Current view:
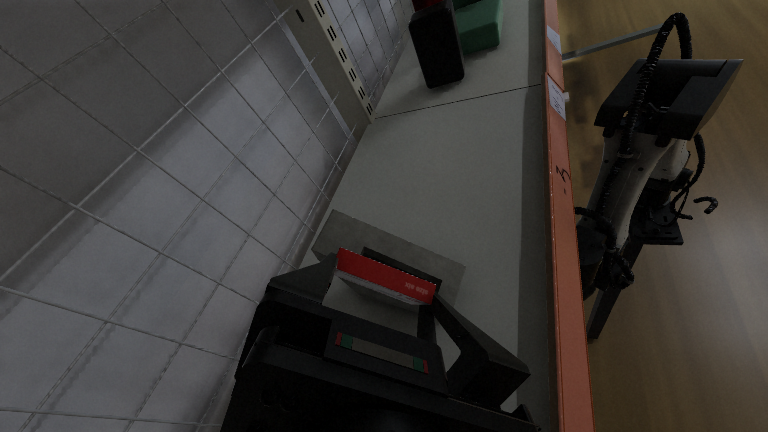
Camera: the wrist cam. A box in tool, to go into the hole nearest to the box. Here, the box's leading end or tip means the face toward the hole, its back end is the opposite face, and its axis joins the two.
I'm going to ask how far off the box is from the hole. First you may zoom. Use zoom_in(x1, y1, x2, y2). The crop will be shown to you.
zoom_in(260, 180, 490, 410)
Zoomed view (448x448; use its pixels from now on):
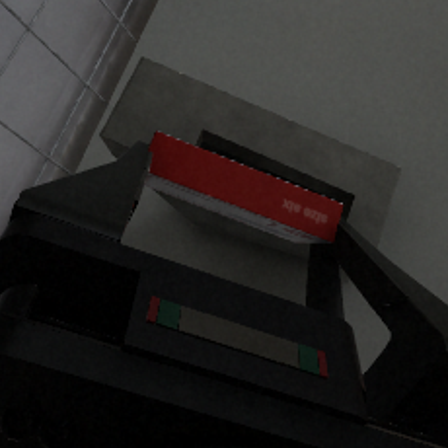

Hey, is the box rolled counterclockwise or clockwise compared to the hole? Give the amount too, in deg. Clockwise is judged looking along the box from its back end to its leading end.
4 degrees counterclockwise

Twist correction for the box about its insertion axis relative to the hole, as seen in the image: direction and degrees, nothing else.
clockwise 4°

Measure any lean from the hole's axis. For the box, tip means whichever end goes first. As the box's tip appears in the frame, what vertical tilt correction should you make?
Tip tilted down

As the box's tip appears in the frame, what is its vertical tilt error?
Tip tilted up

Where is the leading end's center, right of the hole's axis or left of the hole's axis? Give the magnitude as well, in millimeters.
20.2 mm left

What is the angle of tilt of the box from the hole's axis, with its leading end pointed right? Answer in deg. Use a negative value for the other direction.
-10

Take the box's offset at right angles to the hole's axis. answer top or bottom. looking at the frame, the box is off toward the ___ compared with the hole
bottom

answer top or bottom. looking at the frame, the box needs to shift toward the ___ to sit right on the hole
top
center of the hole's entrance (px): (271, 177)
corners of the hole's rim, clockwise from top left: (202, 128), (355, 195), (344, 228), (188, 159)
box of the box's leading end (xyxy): [132, 148, 304, 242]
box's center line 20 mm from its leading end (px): (233, 191)
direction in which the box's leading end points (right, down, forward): [-0.25, 0.28, 0.93]
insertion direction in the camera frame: [-0.08, 0.36, 0.93]

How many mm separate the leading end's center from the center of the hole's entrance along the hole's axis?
Hard to tell when looking along the axis: probably 4 to 27 mm. A side view would help.
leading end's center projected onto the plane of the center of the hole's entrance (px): (220, 198)
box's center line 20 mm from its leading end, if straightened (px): (223, 187)
